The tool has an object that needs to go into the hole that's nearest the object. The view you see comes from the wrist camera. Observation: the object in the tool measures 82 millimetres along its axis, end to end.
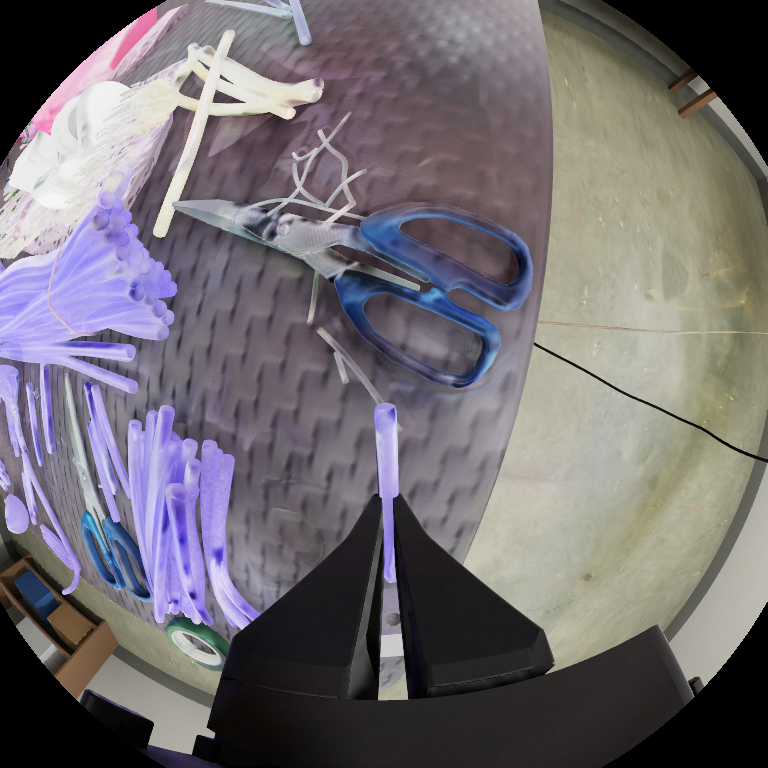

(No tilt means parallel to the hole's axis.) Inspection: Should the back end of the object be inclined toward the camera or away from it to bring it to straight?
The back end should be inclined 4° toward the camera.

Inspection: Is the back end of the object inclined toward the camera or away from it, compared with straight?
The back end is inclined 4° away from the camera.

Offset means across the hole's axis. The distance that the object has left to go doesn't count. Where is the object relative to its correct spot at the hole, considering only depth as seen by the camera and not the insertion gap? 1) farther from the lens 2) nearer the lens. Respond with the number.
1

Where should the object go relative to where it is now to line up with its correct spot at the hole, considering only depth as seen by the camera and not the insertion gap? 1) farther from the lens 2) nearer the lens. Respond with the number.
2

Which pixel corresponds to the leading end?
(392, 578)

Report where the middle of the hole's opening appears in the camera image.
(393, 619)

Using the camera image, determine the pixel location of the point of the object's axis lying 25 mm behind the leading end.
(390, 541)

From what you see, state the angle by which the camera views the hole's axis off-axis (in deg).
25

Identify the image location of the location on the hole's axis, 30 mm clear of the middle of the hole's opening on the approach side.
(393, 591)

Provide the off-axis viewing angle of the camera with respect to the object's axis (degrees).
37

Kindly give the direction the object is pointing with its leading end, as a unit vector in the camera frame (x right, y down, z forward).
[0.04, 0.96, 0.28]

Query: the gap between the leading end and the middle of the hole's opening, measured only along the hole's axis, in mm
30

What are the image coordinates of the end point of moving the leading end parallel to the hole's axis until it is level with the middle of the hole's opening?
(392, 608)
